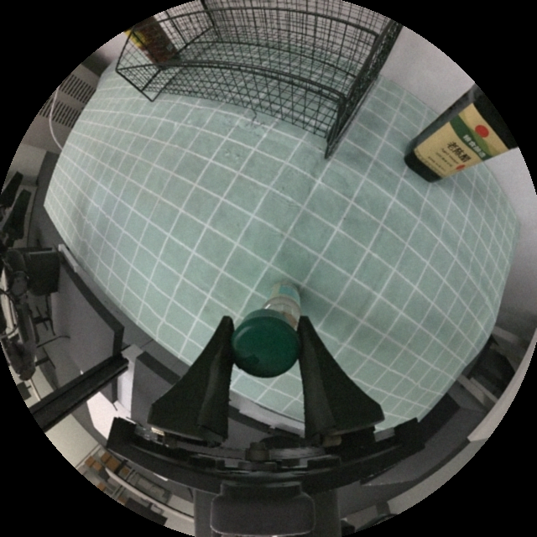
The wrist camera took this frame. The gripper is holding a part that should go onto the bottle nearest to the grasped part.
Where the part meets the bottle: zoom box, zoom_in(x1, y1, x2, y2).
zoom_in(230, 270, 330, 370)
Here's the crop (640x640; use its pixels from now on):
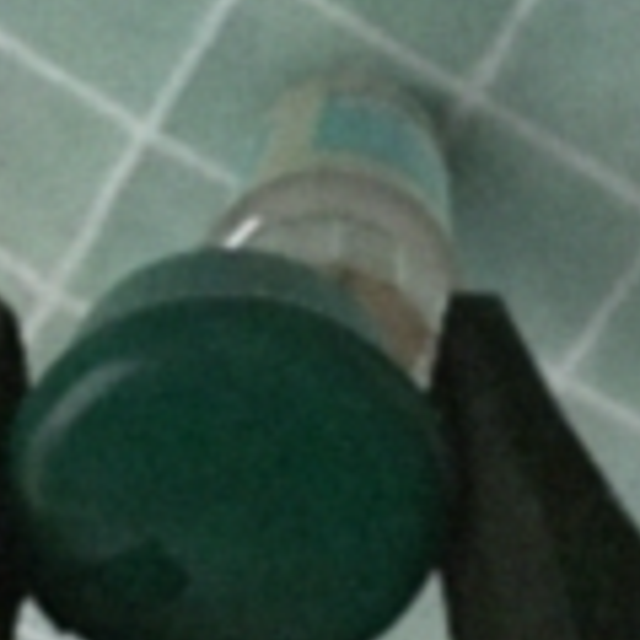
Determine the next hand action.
Swing the part's back end 5 deg left, pivoting on its leading end. Shift the part 8.4 mm right and 4.3 mm to the far side. Then slide it straight on.
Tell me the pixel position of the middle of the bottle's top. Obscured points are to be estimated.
(318, 381)
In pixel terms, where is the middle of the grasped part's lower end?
(229, 407)
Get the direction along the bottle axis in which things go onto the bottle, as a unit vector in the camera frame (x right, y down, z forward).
[0.11, -0.10, 0.99]
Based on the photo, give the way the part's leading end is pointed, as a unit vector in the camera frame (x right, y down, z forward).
[0.02, -0.09, 1.00]
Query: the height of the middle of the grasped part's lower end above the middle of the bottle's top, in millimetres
19.9 mm
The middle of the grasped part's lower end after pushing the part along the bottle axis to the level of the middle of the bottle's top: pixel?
(252, 332)
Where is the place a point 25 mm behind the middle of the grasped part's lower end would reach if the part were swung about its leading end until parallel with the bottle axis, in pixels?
(189, 539)
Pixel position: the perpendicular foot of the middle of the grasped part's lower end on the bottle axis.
(306, 462)
